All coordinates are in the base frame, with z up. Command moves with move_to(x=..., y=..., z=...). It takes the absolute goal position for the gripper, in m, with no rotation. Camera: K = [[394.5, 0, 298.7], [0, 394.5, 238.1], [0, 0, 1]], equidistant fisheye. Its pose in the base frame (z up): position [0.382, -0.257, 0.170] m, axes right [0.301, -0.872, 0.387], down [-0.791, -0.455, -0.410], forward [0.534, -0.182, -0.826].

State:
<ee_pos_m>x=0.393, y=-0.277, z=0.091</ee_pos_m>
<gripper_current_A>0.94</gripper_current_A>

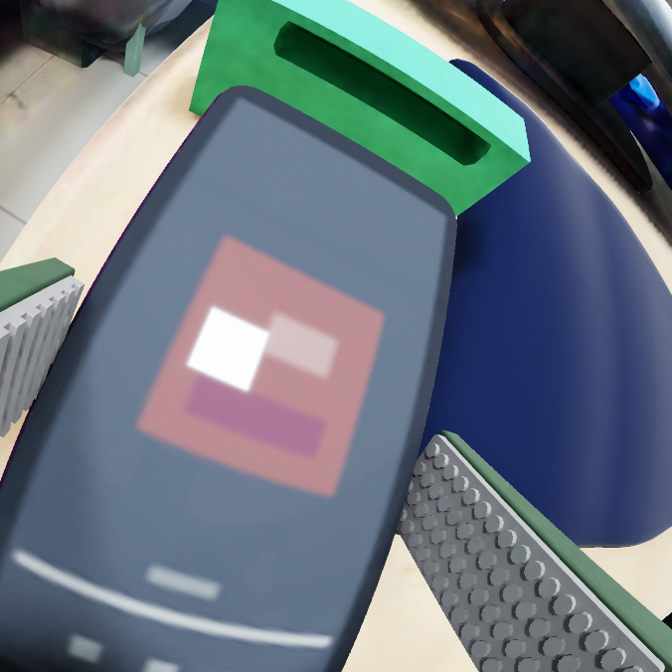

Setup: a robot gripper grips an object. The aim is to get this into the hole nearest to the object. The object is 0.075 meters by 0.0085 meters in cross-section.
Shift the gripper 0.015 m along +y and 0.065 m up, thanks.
move_to(x=0.393, y=-0.262, z=0.156)
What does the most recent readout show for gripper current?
0.94 A
